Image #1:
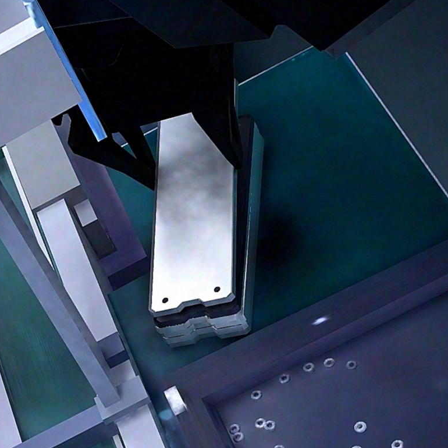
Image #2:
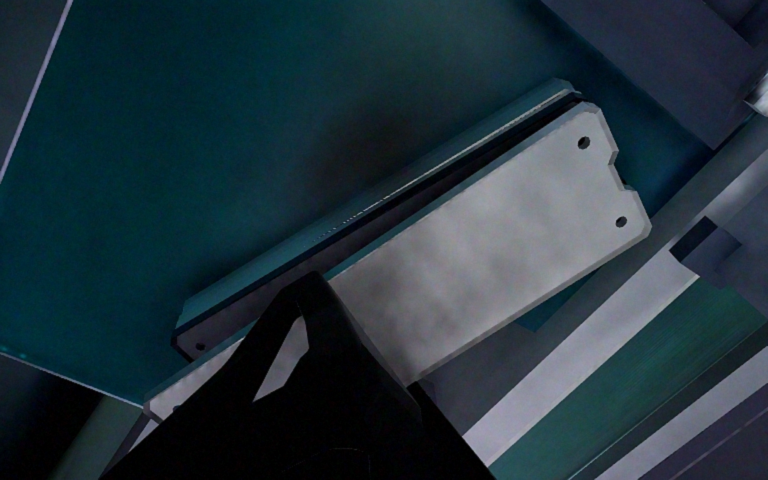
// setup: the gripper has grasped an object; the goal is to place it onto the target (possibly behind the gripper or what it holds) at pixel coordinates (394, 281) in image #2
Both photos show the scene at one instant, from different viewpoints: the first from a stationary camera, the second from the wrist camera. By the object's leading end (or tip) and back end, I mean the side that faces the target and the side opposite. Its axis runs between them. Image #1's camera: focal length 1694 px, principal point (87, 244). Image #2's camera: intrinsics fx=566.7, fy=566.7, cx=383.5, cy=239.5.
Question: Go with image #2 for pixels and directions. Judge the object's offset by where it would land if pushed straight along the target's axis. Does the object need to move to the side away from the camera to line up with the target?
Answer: Yes

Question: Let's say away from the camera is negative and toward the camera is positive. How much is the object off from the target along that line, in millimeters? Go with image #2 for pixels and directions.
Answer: +0.8 mm

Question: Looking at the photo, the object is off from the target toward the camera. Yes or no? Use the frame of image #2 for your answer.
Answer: Yes

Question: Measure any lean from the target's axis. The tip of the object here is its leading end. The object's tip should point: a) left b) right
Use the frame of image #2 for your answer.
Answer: b

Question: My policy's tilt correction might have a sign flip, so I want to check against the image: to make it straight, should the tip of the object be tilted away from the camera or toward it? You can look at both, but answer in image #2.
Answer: The tip should be tilted toward the camera.
